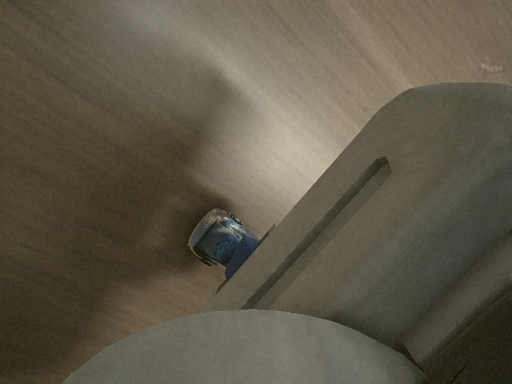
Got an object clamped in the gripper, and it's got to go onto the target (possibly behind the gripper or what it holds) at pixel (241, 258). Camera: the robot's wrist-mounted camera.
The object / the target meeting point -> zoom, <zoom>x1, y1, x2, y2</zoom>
<zoom>210, 210, 310, 310</zoom>
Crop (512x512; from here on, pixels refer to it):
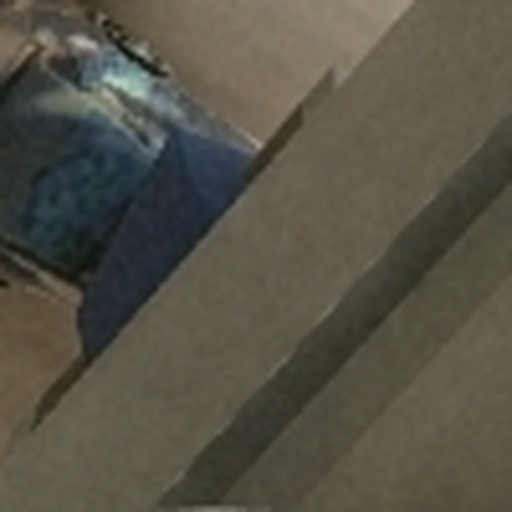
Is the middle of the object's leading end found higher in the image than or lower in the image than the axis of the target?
higher
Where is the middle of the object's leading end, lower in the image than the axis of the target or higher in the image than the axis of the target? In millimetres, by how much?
3.8 mm higher
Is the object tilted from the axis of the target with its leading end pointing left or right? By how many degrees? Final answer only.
7° right
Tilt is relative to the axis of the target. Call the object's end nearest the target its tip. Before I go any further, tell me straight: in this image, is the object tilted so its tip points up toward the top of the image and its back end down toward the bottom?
Yes
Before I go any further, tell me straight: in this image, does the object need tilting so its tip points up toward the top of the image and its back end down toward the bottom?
No
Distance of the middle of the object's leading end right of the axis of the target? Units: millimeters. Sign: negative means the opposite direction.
3.9
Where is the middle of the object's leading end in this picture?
(222, 255)
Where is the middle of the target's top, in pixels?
(159, 245)
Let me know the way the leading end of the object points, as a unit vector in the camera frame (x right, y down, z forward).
[-0.19, -0.33, 0.92]
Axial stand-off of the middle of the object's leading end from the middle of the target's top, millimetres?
12.1 mm
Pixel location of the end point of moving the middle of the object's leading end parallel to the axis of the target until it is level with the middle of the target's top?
(191, 211)
